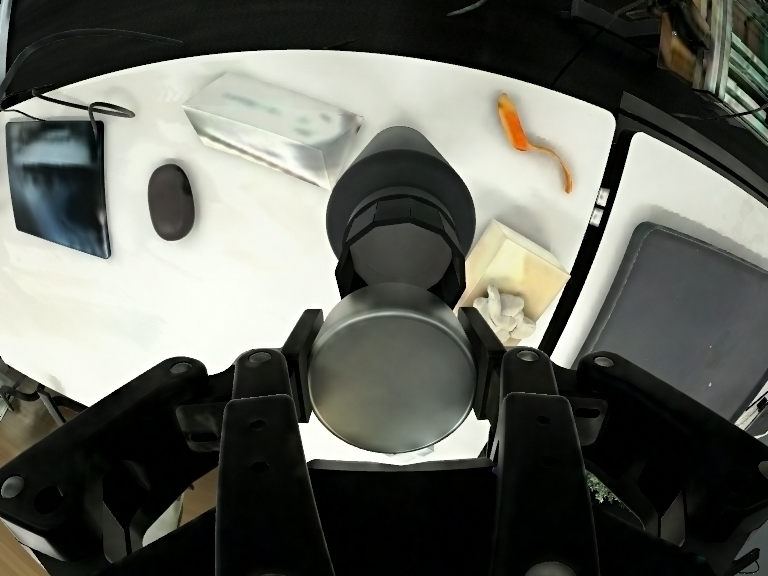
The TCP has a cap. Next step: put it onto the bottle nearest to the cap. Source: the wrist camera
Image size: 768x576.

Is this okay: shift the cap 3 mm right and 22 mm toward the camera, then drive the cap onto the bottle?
No. Tilt the cap's tail end 14° away from the camera, pivoting on its leading end. Then make that move, and push it straight on.
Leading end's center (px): (391, 353)
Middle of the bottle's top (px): (401, 280)
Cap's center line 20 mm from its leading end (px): (391, 385)
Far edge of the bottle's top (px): (399, 333)
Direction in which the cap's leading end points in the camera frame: [0.03, -0.27, 0.96]
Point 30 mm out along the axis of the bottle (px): (401, 337)
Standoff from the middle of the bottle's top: 11 mm
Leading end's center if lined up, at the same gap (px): (401, 298)
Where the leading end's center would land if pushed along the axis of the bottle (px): (392, 333)
